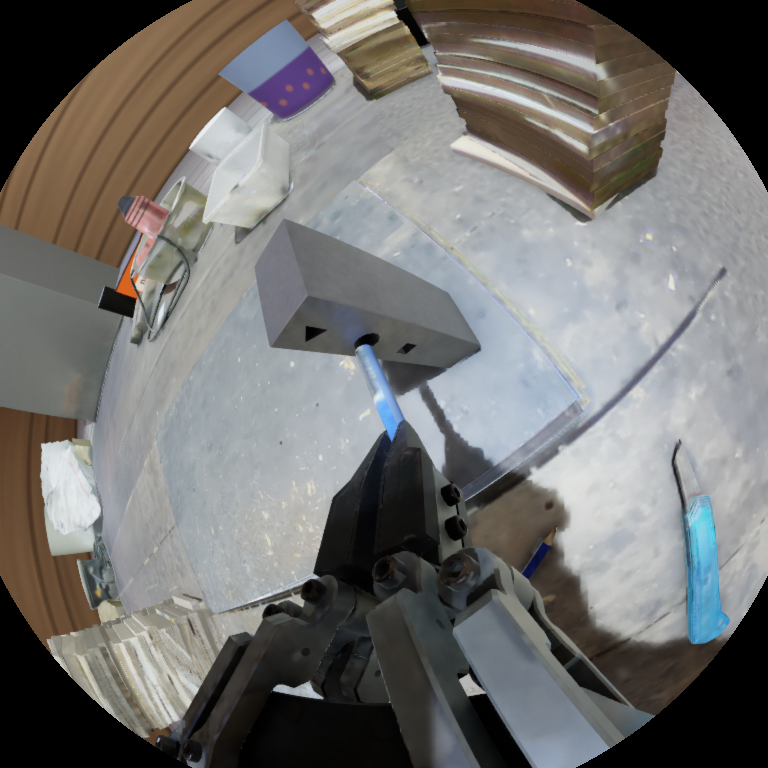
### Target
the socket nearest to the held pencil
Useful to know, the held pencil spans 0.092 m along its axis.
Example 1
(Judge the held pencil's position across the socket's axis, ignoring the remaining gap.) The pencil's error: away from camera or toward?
Away from the camera.
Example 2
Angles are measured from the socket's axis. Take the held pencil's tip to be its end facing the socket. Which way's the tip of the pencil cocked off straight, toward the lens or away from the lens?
Away
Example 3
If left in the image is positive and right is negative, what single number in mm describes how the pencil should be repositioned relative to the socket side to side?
-3.0 mm
